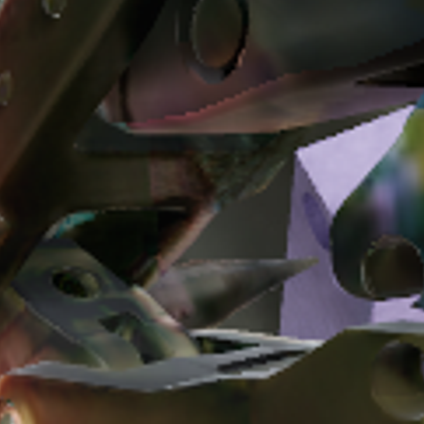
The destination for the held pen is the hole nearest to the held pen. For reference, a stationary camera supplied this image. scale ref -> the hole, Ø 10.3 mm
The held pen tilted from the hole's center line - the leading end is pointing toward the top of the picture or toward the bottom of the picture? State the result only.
down
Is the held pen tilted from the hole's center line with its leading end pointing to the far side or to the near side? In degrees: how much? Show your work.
If it were straight, the held pen would be seen about 75° from end-on
It's seen about 56° from end-on
Its back end leans 75 - 56 = 19° to the near side, so its leading end points to the far side
=> far side, 19°
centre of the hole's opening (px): (316, 221)
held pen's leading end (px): (316, 260)
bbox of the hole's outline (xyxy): [302, 191, 331, 250]
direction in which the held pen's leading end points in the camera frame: [0.90, -0.24, 0.36]
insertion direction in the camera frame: [0.93, -0.36, 0.03]
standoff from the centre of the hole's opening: 2.8 mm
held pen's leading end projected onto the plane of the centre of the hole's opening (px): (332, 253)
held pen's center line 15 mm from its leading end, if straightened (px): (230, 293)
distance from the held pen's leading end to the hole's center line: 5.9 mm
